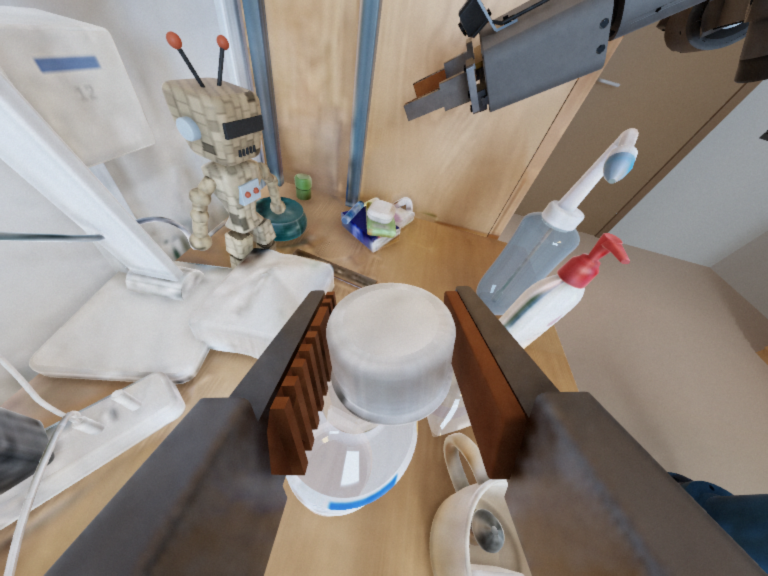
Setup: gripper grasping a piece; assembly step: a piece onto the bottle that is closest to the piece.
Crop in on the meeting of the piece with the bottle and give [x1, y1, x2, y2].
[250, 260, 490, 500]
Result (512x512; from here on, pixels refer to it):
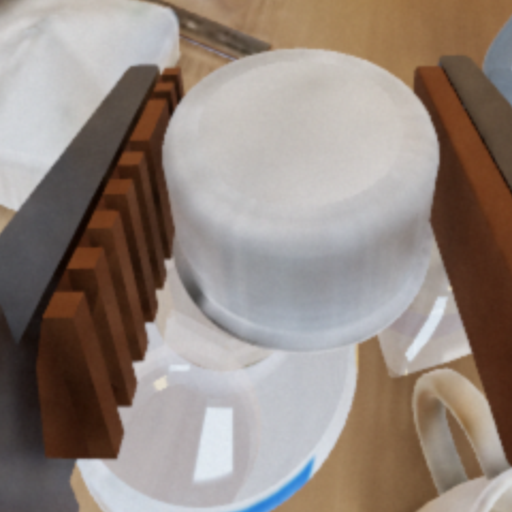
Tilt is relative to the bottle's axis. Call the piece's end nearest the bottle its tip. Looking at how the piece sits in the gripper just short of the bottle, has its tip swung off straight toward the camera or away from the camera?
Its tip has swung 6° toward the camera.
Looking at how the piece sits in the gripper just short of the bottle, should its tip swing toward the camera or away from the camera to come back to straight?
Its tip should swing 6° away from the camera.
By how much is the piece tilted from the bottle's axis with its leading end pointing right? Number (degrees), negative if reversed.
15
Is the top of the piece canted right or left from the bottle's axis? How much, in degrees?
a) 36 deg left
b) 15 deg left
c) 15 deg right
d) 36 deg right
b
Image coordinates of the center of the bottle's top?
[235, 258]
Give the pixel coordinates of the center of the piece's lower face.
[300, 224]
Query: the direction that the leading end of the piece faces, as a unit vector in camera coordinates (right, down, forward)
[0.02, 0.80, 0.61]
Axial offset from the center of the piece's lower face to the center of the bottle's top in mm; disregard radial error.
18 mm
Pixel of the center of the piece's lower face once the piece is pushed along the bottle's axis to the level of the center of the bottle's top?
[274, 279]
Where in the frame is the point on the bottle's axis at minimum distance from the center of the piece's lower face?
[253, 200]
